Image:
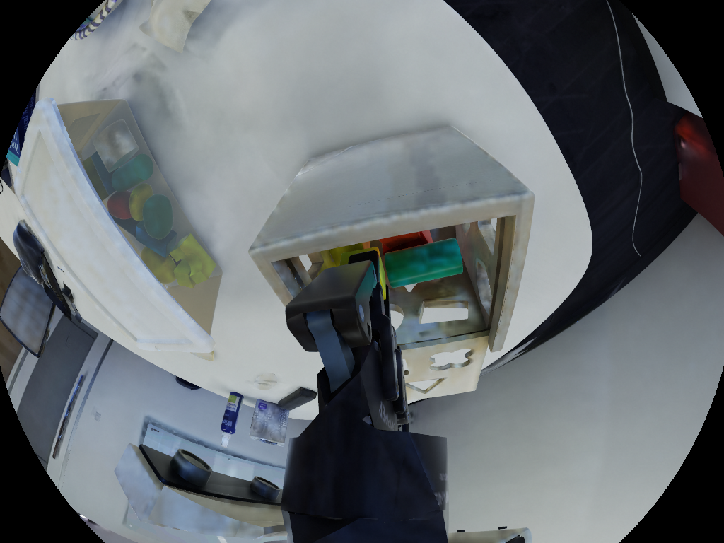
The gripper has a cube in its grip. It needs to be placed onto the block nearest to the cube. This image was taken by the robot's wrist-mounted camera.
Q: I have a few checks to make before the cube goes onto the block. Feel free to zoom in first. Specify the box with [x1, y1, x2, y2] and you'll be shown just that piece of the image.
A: [300, 210, 440, 350]
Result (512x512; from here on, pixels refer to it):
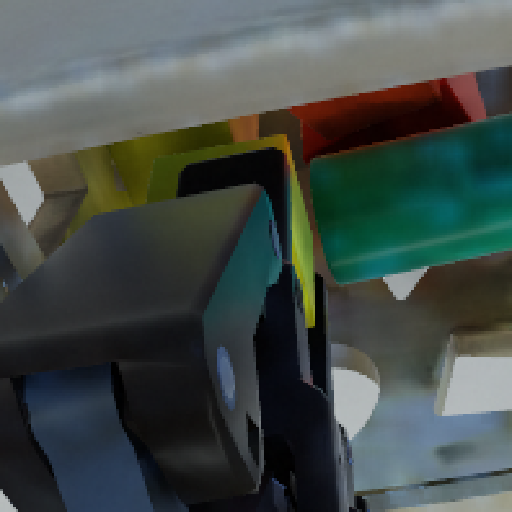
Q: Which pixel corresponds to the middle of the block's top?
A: (180, 173)
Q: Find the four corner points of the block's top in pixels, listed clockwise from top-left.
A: (100, 138), (223, 112), (257, 207), (142, 228)
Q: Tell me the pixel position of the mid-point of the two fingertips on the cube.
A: (255, 230)
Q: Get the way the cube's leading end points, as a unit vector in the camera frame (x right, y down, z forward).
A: [0.04, -0.64, 0.77]
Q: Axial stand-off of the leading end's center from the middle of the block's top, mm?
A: 10.4 mm
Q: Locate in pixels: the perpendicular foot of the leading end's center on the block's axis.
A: (177, 203)
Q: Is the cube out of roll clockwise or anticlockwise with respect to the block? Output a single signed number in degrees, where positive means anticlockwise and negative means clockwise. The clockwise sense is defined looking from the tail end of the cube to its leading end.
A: -2
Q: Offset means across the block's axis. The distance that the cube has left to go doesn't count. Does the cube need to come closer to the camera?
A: No.
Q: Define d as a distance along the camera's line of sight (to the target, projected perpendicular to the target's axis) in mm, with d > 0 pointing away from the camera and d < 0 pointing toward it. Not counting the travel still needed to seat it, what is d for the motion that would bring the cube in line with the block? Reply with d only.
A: 3.1
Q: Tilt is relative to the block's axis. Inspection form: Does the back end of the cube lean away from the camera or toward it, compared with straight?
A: The back end leans 3° toward the camera.
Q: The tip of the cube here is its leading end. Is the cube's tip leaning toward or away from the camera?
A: It's leaning away from the camera.
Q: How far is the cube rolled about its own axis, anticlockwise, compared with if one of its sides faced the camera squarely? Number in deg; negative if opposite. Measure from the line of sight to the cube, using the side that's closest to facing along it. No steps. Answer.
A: 17
